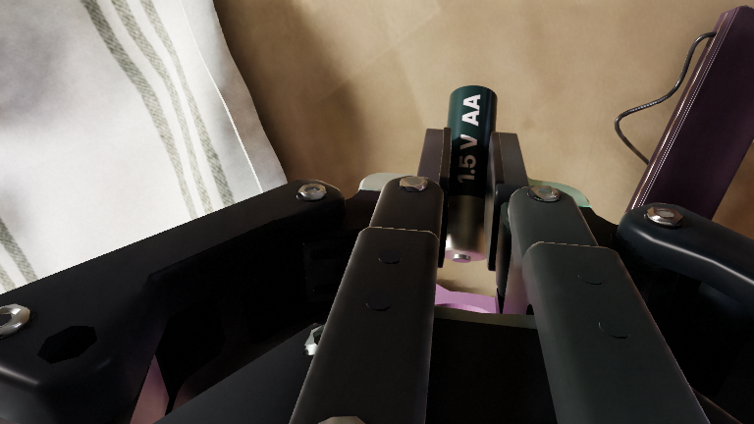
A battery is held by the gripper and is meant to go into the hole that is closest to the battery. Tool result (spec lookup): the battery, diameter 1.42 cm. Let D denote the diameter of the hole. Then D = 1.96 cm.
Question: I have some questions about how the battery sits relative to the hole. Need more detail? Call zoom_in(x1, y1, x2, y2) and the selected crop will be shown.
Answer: zoom_in(290, 10, 700, 420)
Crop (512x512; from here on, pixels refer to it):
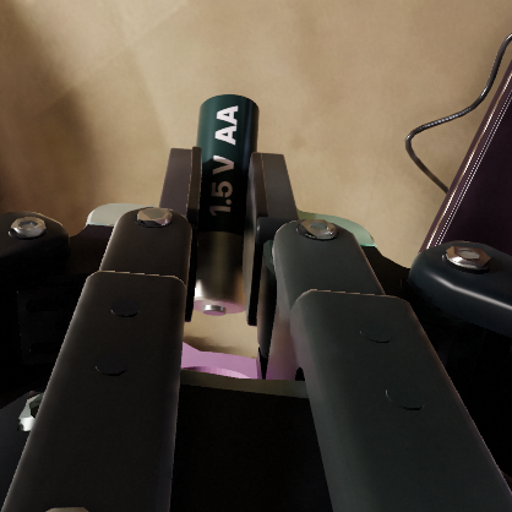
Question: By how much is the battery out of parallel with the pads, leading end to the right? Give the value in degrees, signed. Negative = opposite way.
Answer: 0
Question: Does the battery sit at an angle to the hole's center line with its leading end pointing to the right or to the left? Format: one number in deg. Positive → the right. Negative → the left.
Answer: 0
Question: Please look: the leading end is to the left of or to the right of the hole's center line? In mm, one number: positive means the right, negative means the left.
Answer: -0.4
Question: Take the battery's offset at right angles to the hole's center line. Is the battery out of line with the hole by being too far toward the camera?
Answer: Yes
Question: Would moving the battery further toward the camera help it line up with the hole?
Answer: No
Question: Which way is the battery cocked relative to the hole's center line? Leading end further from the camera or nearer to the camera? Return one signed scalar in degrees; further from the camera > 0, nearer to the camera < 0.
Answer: -23
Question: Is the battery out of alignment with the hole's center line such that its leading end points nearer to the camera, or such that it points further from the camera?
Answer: Nearer
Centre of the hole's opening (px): x=211, y=380
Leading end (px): x=213, y=313
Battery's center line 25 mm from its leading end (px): x=221, y=205
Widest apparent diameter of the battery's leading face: 63 px
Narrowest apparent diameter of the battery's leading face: 12 px
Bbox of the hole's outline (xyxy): [168, 366, 255, 395]
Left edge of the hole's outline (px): x=168, y=375
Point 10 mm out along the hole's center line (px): x=214, y=337
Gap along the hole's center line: 16.5 mm
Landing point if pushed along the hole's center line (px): x=208, y=387
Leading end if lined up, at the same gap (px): x=216, y=309
